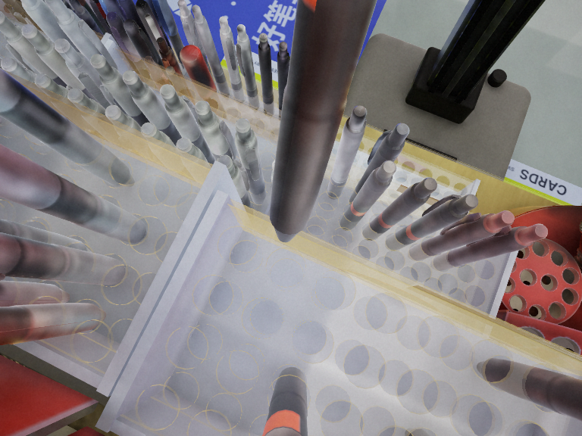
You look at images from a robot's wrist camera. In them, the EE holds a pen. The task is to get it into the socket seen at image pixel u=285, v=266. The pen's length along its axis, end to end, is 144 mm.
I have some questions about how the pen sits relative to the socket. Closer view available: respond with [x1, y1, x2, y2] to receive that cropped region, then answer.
[210, 160, 370, 320]
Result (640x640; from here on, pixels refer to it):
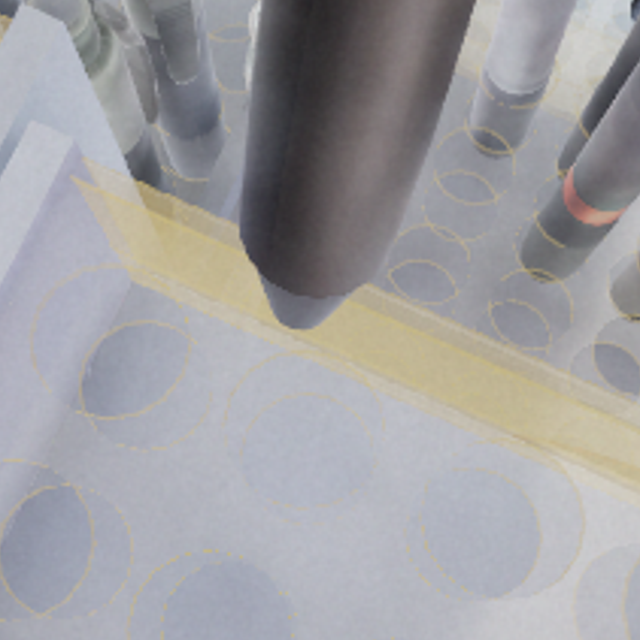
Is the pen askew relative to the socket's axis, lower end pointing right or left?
left
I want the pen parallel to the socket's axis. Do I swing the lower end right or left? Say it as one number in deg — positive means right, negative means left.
5
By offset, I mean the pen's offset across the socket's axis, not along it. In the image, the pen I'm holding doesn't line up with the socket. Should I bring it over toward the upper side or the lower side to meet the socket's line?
lower
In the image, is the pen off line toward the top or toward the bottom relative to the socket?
Toward the top
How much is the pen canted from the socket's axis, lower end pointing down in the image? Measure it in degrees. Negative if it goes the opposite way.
13
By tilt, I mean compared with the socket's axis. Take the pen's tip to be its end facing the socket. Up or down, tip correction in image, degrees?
Up 13°
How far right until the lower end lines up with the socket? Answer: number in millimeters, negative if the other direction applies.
0.4
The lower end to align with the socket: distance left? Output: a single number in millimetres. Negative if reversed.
-0.4
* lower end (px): [298, 310]
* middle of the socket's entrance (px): [304, 427]
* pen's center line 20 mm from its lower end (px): [327, 178]
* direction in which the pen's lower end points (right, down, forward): [-0.10, 0.45, 0.89]
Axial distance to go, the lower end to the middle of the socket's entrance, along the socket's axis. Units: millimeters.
Hard to tell from nearly end-on: about 13 to 28 mm. A look from the side would help.
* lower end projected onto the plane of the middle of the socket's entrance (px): [299, 347]
